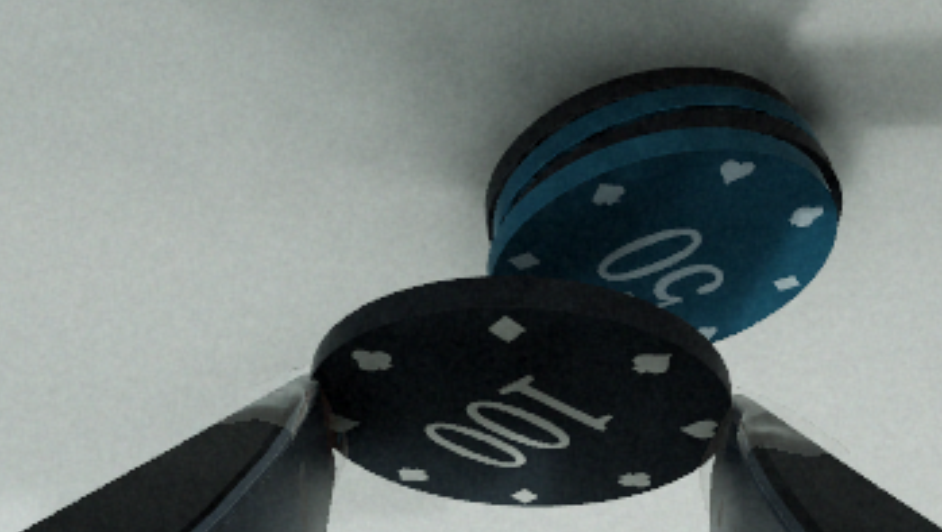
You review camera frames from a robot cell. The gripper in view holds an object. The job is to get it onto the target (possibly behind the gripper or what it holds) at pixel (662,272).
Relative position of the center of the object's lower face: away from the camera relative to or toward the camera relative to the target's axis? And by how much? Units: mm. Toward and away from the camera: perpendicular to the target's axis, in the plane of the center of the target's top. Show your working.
Leading end at (518, 397), target at (662, 272)
Gap along the axis ≈ 17.0 mm
Pushed straight on, it lands at (495, 253)
Its miss has a component of 55.6 px toward the camera
Scale that way ≈ 5.42 px/mm
Offset = 55.6 / 5.42 = 10.3 mm
So: 10.3 mm toward
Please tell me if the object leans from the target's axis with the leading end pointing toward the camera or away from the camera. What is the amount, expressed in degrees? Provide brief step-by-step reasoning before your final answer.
Leading end at (518, 397)
10 mm back along its center line: (513, 498)
If it were straight, that would be at (534, 498)
The difference has a component of 1.9 px toward the camera
At about 4.56 px/mm, that's 1.9 / 4.56 = 0.4 mm
Its rear end leans asin(0.4 / 10) = 2° that way, so its leading end points away from the camera
So: 2 degrees away
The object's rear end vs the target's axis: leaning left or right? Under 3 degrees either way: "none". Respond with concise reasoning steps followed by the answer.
Leading end at (518, 397)
10 mm back along its center line: (513, 498)
If it were straight, that would be at (534, 498)
The difference has a component of 19.7 px left
At about 11.4 px/mm, that's 19.7 / 11.4 = 1.7 mm
Its rear end leans asin(1.7 / 10) = 10° that way, so its leading end points right
So: left
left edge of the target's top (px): (492, 310)
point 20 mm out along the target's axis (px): (707, 435)
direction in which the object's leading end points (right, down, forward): [0.06, -0.83, 0.56]
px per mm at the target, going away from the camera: 5.1
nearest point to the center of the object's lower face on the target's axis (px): (700, 408)
